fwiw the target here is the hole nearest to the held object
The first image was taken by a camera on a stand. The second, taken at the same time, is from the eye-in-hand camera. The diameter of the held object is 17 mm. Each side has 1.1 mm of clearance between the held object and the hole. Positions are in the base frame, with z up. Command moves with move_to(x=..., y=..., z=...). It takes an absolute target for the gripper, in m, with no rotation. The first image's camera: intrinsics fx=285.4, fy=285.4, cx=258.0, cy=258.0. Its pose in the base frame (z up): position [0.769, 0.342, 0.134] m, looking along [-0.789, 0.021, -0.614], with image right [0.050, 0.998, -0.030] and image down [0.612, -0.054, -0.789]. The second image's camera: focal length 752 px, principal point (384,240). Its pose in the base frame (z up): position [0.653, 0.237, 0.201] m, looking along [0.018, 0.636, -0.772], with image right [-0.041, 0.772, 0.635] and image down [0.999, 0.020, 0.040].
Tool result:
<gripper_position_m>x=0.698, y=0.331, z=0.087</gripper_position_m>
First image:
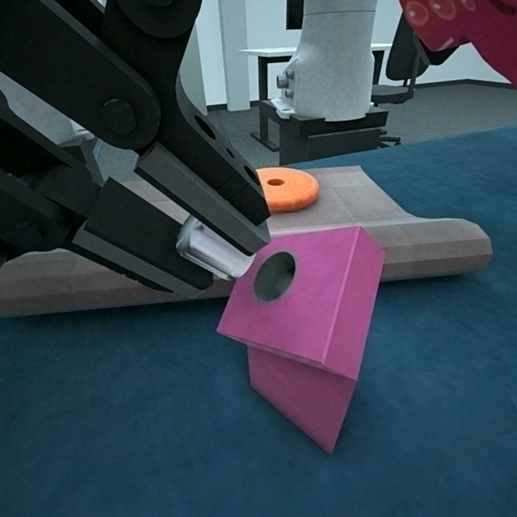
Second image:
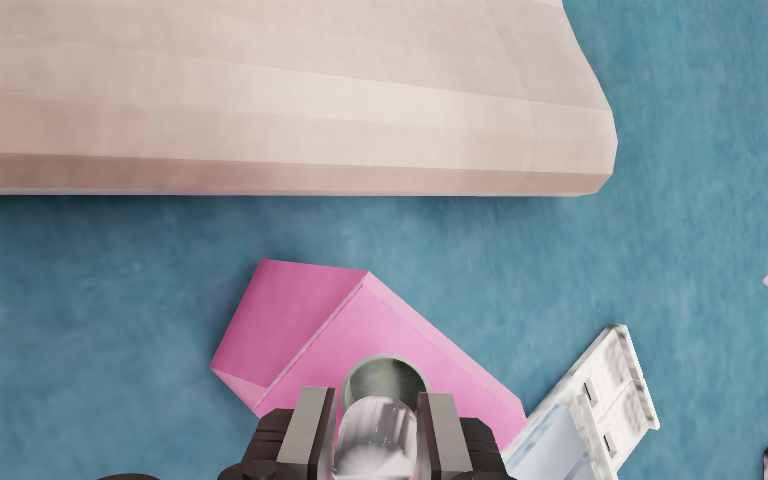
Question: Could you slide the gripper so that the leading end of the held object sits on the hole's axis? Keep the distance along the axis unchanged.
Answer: move_to(x=0.696, y=0.331, z=0.087)
